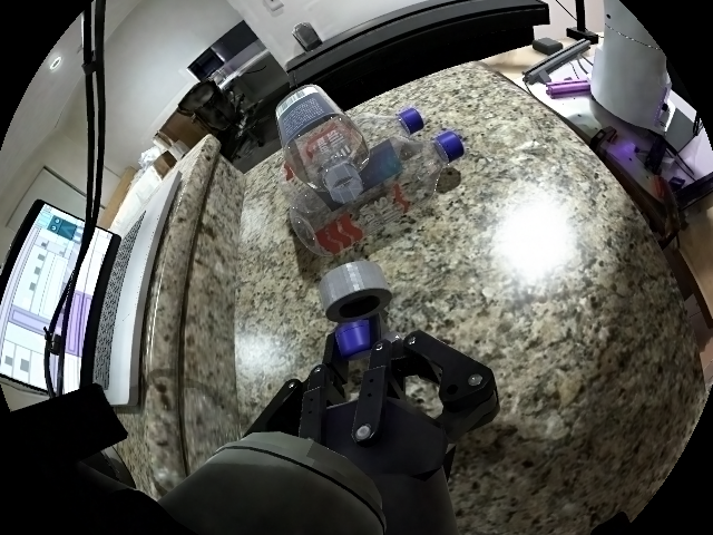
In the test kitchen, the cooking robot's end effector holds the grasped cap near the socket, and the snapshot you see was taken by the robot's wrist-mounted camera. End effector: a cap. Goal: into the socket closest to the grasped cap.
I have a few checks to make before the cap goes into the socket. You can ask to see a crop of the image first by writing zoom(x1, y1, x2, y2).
zoom(290, 260, 410, 380)
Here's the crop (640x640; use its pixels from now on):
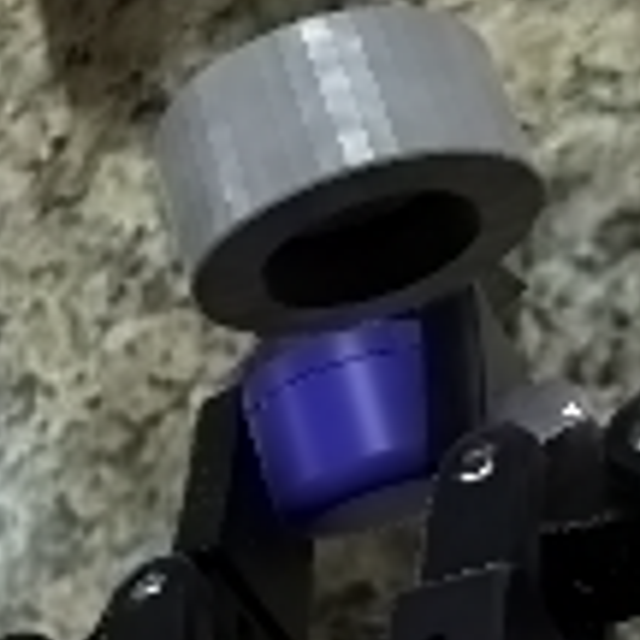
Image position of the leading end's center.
(344, 368)
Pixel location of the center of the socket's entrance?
(372, 253)
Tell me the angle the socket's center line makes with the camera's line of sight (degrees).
66°
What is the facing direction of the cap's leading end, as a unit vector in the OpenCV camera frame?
[-0.29, -0.79, 0.53]
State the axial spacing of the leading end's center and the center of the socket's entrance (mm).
12.5 mm
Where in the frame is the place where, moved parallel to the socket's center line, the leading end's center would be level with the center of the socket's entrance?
(319, 289)
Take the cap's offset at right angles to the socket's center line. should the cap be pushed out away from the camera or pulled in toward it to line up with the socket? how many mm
pulled in toward the camera, 6.2 mm
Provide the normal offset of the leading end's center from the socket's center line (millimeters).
10.5 mm
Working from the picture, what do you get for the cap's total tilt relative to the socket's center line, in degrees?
0°
